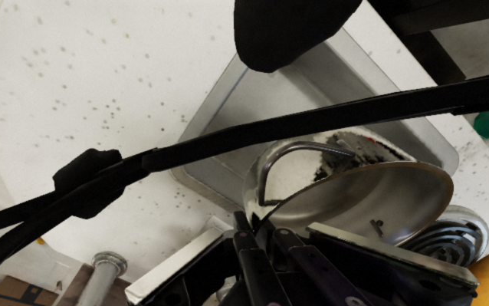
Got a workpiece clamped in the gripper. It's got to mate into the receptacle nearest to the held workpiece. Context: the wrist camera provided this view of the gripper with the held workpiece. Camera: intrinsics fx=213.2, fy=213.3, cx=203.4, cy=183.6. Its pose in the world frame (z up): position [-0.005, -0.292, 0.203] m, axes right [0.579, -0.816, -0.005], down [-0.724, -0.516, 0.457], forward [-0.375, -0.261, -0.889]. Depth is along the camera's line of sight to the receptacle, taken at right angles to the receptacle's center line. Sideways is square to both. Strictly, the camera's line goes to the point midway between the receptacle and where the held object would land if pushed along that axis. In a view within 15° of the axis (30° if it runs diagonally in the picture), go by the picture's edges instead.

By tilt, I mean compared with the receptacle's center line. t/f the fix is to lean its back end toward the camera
true
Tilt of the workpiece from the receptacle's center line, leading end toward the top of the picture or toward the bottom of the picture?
up
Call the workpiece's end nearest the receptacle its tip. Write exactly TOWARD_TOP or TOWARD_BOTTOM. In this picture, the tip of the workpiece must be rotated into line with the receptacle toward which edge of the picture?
TOWARD_BOTTOM
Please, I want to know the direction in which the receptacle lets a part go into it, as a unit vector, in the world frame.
[0.00, 0.00, -1.00]
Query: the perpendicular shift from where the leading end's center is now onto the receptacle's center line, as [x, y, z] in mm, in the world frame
[9.1, -15.7, 0.0]
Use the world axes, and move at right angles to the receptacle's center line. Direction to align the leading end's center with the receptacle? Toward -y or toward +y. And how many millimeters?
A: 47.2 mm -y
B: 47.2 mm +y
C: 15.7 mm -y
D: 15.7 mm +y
C
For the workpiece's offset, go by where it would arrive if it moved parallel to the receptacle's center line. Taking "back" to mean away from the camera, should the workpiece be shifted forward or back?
back
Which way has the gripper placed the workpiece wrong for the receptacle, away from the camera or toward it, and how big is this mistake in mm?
Toward the camera, 15.0 mm.
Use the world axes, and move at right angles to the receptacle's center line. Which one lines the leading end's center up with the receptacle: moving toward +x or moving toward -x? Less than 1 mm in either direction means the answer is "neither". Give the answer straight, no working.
+x
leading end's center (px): (304, 176)
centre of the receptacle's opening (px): (312, 167)
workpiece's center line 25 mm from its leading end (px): (316, 196)
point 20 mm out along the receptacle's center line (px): (321, 176)
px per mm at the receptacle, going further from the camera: 0.8
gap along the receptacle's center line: 24.0 mm
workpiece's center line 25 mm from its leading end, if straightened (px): (317, 189)
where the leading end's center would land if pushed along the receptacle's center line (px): (294, 166)
